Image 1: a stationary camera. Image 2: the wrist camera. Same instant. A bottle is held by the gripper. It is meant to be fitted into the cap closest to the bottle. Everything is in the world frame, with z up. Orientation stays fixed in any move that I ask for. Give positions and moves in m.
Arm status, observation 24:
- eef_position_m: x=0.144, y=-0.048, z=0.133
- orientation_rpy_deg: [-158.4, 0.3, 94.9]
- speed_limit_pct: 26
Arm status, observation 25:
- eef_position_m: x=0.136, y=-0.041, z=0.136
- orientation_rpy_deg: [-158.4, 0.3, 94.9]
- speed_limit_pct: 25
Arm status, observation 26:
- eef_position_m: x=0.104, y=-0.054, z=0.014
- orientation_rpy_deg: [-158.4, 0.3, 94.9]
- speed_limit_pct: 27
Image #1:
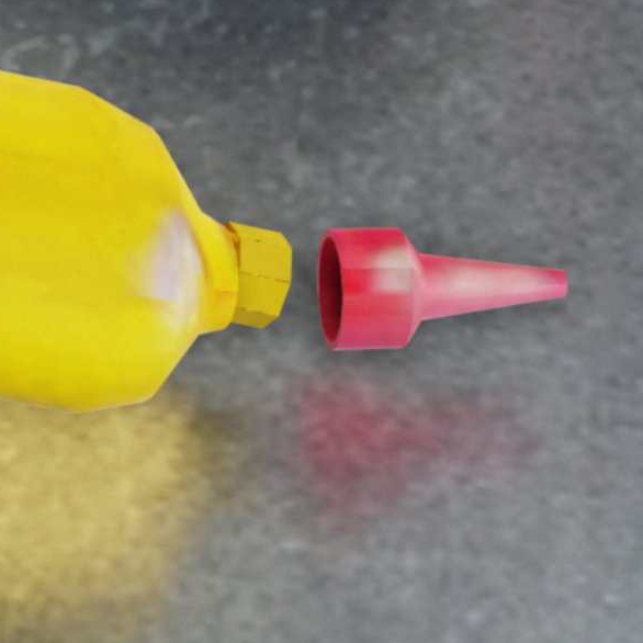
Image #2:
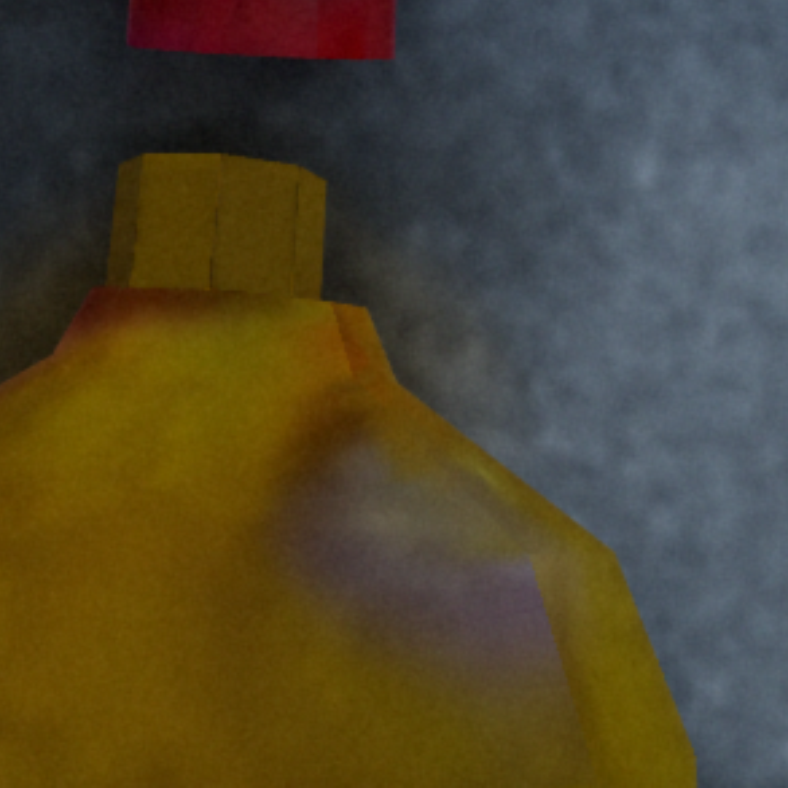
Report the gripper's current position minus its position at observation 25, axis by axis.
x=-0.032, y=-0.013, z=-0.122
